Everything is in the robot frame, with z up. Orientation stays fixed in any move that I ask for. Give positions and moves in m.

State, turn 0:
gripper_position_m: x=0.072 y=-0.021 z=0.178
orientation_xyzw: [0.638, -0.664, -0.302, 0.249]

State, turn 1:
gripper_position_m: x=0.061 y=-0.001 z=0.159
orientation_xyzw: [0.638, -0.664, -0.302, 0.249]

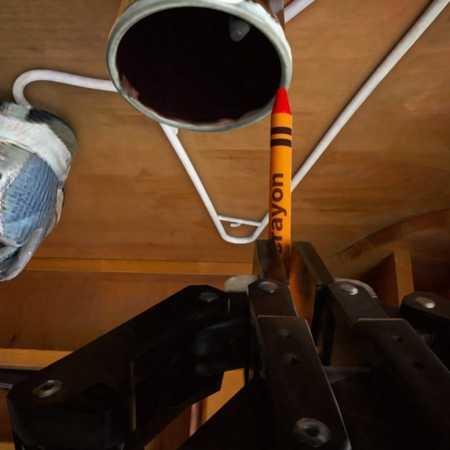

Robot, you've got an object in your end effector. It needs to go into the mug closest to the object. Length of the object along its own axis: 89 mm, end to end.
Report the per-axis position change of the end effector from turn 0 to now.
x=-0.011 y=0.020 z=-0.019
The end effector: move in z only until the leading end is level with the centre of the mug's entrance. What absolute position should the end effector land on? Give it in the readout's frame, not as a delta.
x=0.061 y=-0.001 z=0.153
